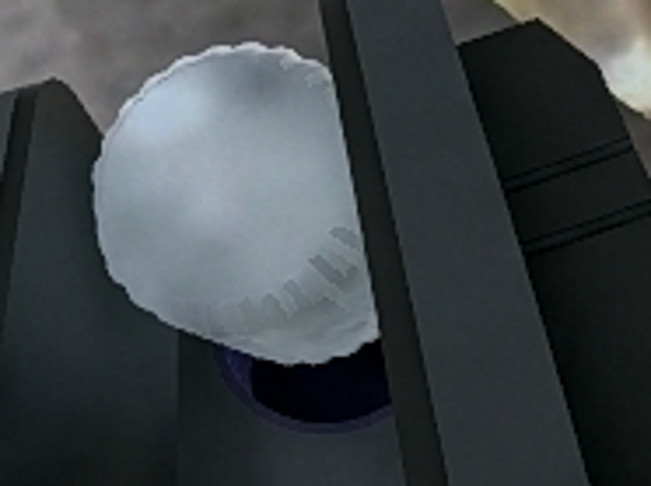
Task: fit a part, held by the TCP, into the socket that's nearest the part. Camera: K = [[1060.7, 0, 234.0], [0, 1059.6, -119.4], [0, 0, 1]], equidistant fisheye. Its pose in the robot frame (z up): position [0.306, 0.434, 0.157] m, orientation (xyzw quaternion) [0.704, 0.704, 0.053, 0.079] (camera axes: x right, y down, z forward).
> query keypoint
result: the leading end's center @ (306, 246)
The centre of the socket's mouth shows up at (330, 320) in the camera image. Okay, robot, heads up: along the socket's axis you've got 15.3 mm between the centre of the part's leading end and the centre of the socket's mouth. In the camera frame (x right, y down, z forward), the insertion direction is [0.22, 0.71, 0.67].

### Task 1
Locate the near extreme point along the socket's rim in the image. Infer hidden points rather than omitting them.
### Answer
(366, 415)
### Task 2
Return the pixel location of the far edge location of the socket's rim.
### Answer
(296, 232)
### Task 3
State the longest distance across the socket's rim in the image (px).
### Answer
220 px
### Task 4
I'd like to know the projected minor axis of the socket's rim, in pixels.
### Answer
195 px
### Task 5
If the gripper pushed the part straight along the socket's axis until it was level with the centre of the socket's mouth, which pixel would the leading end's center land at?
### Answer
(333, 318)
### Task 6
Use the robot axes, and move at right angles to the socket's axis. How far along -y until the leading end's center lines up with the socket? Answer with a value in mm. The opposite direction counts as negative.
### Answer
0
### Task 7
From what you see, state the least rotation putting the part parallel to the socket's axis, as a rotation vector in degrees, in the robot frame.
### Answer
[-1, -13, -6]
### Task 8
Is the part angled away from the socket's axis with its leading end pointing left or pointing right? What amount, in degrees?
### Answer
right, 9°
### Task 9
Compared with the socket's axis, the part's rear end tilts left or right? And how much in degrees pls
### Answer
left, 9°
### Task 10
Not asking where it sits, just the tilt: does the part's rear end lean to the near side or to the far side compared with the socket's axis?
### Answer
near side
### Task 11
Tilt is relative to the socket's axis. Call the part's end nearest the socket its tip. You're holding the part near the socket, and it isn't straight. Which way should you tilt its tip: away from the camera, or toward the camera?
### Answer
toward
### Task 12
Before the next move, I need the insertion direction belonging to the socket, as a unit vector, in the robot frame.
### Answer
[0.82, 0.19, -0.54]
